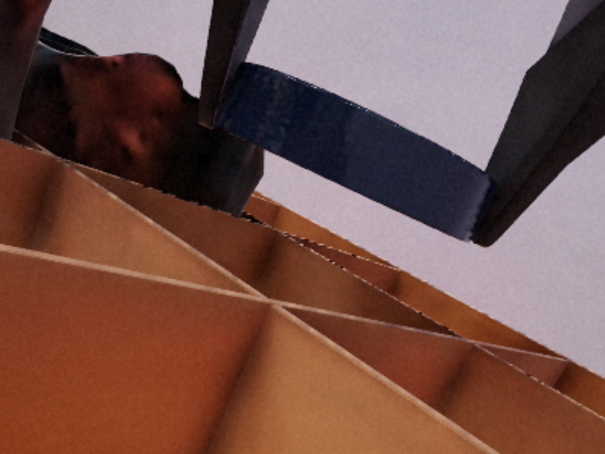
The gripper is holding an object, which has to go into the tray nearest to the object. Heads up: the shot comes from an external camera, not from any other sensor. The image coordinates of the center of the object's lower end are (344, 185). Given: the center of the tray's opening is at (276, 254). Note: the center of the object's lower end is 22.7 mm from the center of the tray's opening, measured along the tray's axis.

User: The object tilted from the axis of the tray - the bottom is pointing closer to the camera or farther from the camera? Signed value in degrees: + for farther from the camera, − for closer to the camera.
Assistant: 0

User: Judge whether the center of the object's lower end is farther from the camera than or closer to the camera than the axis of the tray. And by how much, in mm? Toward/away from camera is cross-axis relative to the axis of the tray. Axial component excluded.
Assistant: Unclear from this view: somewhere between 21.0 mm closer and 9.0 mm closer. A closer look or another angle would help.
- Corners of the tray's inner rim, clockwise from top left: (65, 160), (279, 230), (467, 338), (272, 298)
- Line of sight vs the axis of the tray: 82°
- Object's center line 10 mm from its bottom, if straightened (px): (363, 143)
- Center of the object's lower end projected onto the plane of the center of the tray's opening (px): (304, 274)
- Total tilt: 0°
